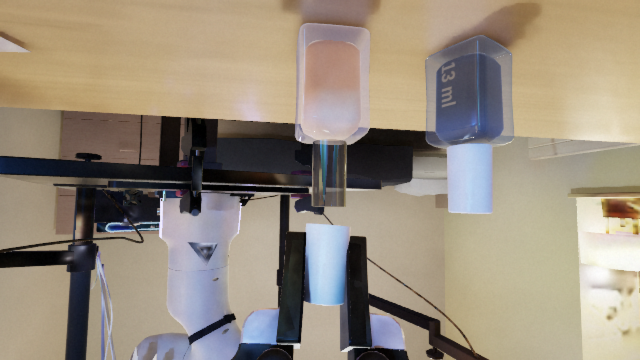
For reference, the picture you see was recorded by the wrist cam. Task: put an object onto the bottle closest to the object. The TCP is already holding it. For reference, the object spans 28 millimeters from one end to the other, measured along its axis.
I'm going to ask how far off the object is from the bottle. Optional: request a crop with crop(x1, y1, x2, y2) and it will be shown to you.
crop(280, 190, 420, 330)
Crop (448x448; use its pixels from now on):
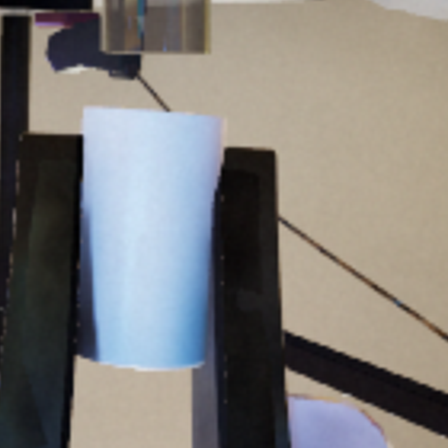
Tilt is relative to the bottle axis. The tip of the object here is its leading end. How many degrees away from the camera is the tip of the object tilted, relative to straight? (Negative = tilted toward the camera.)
6.1°
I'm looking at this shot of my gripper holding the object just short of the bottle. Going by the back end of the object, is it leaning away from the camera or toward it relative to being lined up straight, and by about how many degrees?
Toward the camera, 6.1°
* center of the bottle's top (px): [156, 53]
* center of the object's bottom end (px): [155, 112]
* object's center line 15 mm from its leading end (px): [146, 241]
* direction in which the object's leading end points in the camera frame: [0.08, -0.98, 0.17]
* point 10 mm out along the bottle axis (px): [155, 136]
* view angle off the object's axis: 88.5°
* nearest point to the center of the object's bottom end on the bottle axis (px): [156, 112]
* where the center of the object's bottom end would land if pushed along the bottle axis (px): [156, 53]
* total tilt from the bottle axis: 7.0°
